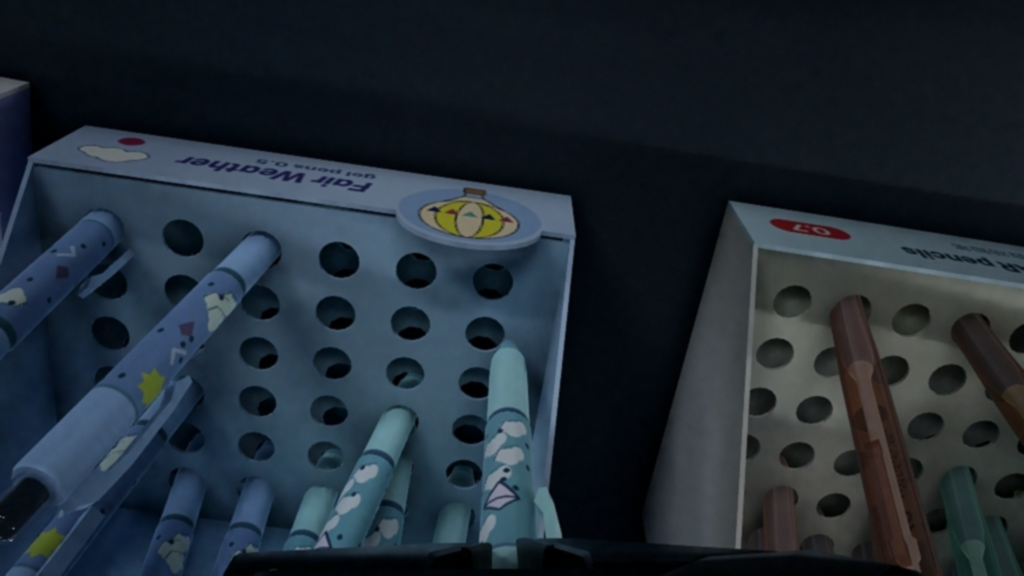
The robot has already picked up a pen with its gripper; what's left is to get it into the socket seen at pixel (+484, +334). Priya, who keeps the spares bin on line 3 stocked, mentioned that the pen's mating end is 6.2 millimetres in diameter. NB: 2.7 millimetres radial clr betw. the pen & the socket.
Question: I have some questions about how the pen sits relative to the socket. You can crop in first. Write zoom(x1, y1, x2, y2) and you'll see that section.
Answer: zoom(430, 260, 570, 400)
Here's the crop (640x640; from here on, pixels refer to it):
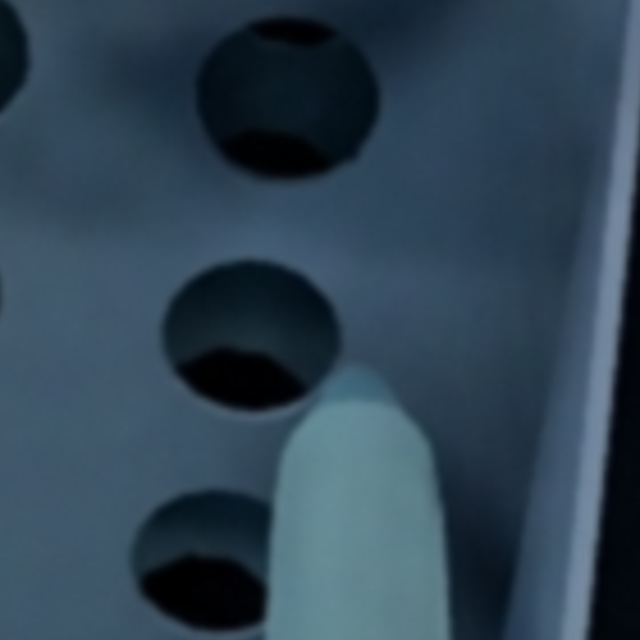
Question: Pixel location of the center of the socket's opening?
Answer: [251, 340]
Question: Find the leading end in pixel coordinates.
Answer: [357, 378]
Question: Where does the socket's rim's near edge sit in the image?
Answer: [253, 258]
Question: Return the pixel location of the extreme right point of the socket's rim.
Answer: [342, 343]
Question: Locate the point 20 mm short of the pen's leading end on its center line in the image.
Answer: [357, 513]
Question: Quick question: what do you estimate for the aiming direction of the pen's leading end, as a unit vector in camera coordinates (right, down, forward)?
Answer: [-0.01, -0.34, 0.94]
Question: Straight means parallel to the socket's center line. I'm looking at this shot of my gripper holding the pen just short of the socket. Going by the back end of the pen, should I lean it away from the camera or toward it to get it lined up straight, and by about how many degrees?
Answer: Away from the camera, 5°
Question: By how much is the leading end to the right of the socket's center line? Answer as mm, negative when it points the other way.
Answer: 7
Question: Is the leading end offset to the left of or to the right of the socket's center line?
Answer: Right
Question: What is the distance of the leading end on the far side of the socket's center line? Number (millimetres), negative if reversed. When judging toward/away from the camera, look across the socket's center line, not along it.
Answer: 2
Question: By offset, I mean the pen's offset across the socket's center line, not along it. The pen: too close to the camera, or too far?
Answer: Too far
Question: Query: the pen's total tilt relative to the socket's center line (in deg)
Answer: 5
